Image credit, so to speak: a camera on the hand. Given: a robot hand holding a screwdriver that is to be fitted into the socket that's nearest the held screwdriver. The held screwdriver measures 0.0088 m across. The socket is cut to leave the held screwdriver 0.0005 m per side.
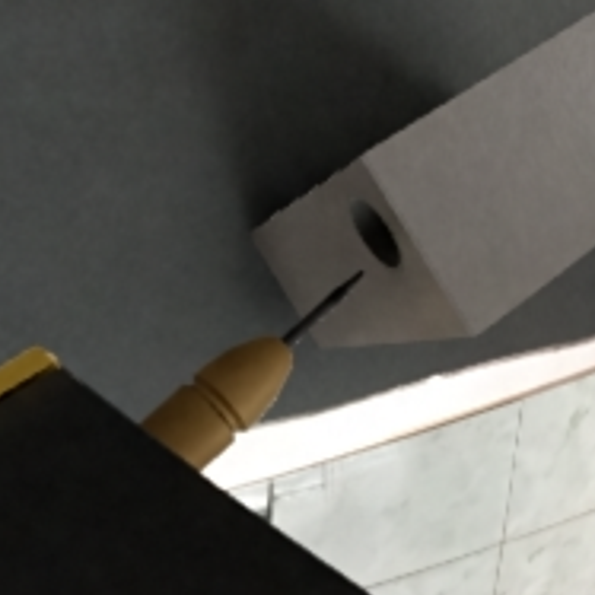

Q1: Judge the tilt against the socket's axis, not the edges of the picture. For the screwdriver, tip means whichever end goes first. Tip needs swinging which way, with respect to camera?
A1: Toward the camera.

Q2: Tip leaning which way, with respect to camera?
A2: Away from the camera.

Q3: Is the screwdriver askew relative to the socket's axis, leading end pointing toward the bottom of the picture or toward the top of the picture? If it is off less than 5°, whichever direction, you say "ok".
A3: Up

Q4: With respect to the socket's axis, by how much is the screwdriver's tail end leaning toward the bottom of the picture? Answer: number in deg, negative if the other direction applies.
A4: 8.9
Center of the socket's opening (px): (374, 233)
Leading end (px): (363, 271)
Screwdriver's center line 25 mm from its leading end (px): (210, 411)
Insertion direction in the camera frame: [0.82, -0.49, 0.28]
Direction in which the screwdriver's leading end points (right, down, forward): [0.71, -0.59, 0.38]
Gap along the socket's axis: 3.1 mm
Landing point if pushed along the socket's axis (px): (383, 258)
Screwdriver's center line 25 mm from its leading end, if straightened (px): (186, 385)
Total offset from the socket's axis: 3.7 mm
